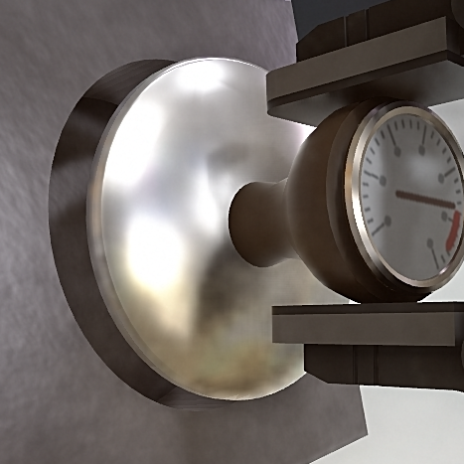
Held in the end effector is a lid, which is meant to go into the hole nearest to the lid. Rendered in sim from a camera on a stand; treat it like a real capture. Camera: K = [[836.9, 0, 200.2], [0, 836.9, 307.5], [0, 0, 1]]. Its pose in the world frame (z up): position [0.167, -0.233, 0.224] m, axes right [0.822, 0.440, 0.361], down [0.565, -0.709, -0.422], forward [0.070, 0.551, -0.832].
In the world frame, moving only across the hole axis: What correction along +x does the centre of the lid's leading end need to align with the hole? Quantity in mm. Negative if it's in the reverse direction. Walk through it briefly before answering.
Move toward the bottom of the picture ≈ -0.9 mm, along [0.74, -0.54, -0.40]
Move to the far side ≈ -3.8 mm, along [0.48, 0.84, -0.26]
x: -0.9 × 0.74 + -3.8 × 0.48 = -2.5 mm
Answer: -2.5
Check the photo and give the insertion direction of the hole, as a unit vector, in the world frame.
[-0.48, 0.00, -0.88]
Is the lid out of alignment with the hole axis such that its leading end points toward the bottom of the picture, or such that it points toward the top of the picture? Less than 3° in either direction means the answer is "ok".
ok
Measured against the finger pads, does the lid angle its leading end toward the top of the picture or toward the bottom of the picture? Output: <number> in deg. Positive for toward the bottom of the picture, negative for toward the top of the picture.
0
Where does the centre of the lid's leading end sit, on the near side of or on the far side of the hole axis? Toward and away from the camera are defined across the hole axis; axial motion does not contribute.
far side
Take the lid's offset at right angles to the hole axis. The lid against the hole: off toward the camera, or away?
away
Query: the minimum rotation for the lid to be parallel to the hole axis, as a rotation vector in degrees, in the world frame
[-7, 3, 4]
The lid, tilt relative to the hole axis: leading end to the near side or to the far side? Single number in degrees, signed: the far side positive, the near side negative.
+8
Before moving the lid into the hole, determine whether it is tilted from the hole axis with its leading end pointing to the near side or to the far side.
far side
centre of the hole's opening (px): [194, 234]
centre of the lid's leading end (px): [234, 229]
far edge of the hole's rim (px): [297, 210]
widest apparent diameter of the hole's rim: 356 px
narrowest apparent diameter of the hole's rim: 248 px
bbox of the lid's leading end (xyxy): [86, 59, 349, 399]
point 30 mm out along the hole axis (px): [304, 208]
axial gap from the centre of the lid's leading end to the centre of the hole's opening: 8.0 mm
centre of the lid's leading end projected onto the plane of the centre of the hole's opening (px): [207, 235]
